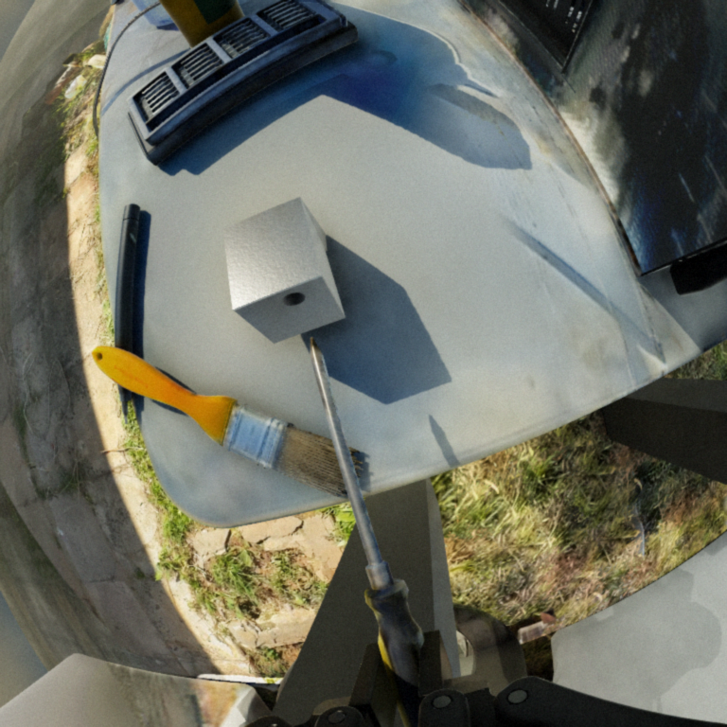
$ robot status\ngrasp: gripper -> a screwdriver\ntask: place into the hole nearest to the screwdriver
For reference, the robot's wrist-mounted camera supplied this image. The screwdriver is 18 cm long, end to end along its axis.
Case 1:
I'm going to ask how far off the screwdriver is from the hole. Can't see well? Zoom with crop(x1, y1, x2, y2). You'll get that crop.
crop(220, 250, 400, 430)
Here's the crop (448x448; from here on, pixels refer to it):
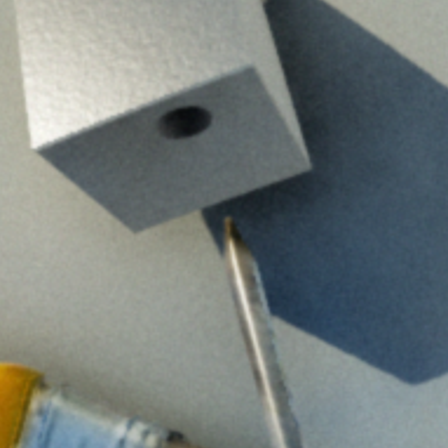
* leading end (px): (228, 218)
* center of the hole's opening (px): (184, 123)
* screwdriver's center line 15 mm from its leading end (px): (251, 311)
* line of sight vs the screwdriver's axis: 67 degrees
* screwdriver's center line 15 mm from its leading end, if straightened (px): (252, 310)
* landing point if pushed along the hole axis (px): (205, 127)
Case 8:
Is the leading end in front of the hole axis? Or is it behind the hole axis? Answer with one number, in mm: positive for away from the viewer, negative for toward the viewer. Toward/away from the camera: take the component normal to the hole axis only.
+3
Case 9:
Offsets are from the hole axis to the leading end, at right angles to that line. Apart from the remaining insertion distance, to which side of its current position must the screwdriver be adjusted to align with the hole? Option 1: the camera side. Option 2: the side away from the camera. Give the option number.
1
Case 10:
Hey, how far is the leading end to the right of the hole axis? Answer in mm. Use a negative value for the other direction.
+3
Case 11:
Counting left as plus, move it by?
3 mm
